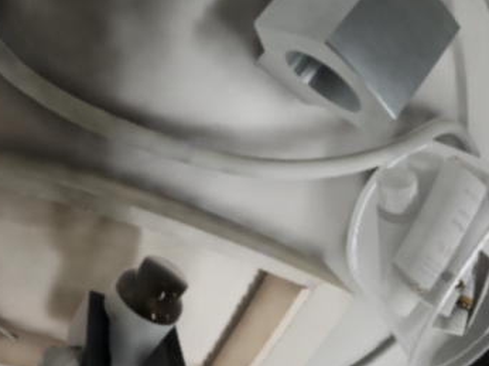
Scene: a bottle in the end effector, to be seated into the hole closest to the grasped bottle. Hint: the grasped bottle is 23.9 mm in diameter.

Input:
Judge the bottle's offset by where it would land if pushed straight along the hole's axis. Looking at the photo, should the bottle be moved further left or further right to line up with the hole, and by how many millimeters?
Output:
Further right, 1.9 mm
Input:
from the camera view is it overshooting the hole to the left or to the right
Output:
to the left
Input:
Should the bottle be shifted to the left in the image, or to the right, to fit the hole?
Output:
It should be shifted to the right.
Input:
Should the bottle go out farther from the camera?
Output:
Yes
